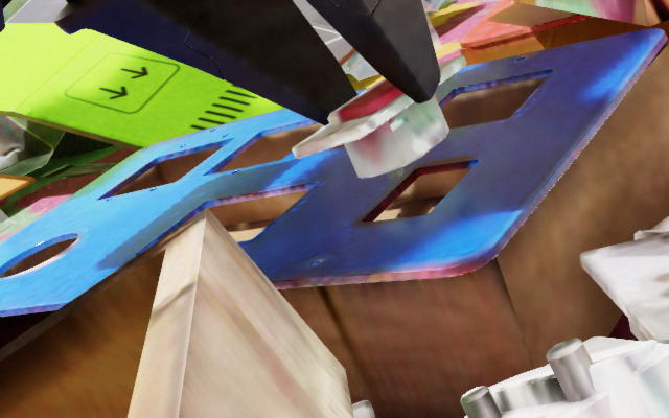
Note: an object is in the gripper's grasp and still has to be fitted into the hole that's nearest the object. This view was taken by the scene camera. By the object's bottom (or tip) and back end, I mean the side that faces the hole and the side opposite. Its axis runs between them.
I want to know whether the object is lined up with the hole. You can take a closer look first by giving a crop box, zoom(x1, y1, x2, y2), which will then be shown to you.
zoom(340, 70, 540, 270)
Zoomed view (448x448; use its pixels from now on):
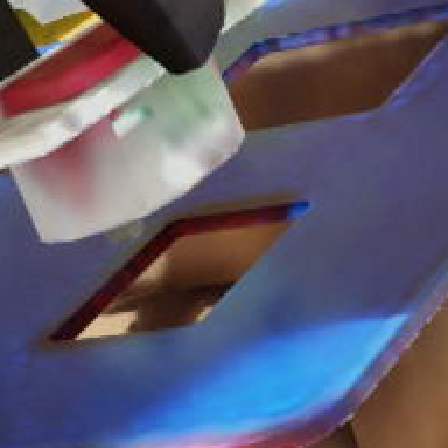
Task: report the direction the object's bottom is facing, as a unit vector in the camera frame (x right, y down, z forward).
[0.41, 0.89, 0.19]
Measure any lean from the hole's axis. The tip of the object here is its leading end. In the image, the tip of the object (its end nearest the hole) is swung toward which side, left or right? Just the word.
right
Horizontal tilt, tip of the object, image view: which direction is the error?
Right
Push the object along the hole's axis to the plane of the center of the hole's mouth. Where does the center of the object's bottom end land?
(172, 257)
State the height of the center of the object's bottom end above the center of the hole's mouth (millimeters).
5.6
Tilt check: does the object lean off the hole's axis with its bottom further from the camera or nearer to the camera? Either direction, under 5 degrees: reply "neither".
nearer
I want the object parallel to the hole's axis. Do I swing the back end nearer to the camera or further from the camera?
nearer
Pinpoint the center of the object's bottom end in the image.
(156, 214)
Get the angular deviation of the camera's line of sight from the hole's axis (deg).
71.9
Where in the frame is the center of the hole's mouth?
(184, 270)
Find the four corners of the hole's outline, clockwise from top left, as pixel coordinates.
(45, 343), (173, 222), (316, 200), (196, 325)
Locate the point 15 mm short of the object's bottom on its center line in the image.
(105, 97)
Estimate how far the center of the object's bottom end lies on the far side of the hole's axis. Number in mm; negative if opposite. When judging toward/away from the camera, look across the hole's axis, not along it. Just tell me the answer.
6.1
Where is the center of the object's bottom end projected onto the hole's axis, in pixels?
(168, 226)
